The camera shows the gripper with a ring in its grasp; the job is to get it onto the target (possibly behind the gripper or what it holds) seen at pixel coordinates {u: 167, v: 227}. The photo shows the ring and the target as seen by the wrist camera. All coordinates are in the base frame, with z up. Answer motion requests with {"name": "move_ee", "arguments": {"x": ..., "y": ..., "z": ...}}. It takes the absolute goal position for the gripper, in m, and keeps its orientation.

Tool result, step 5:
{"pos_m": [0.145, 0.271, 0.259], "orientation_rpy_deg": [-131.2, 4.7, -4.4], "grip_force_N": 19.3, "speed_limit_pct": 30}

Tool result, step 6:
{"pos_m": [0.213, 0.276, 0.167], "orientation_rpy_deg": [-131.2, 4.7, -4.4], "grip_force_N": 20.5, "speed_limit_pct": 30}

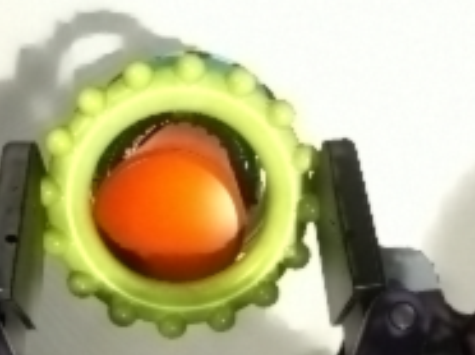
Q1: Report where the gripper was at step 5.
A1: [0.145, 0.271, 0.259]
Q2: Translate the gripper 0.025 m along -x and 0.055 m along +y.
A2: {"name": "move_ee", "arguments": {"x": 0.188, "y": 0.331, "z": 0.167}}
